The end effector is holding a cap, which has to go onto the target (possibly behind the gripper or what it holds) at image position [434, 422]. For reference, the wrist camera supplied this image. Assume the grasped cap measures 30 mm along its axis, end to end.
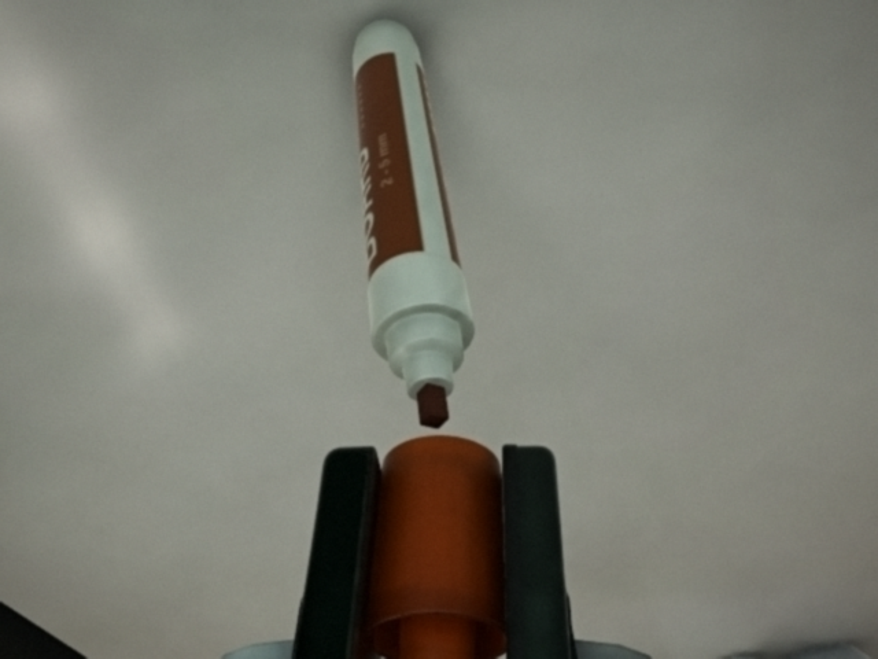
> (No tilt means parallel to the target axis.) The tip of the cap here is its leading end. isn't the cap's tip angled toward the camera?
no
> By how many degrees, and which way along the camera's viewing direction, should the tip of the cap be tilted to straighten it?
4° toward the camera
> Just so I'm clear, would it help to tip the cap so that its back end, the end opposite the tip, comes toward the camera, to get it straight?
No
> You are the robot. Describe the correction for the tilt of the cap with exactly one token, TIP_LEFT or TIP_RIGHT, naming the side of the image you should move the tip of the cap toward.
TIP_LEFT
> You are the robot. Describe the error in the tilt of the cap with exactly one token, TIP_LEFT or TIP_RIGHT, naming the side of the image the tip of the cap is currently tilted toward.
TIP_RIGHT
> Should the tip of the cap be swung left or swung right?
It should be swung left.
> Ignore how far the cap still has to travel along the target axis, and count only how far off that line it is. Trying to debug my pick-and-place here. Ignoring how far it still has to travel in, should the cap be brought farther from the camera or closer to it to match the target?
Closer
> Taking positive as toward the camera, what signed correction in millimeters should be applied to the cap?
+2.0 mm
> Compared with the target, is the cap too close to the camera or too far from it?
Too far
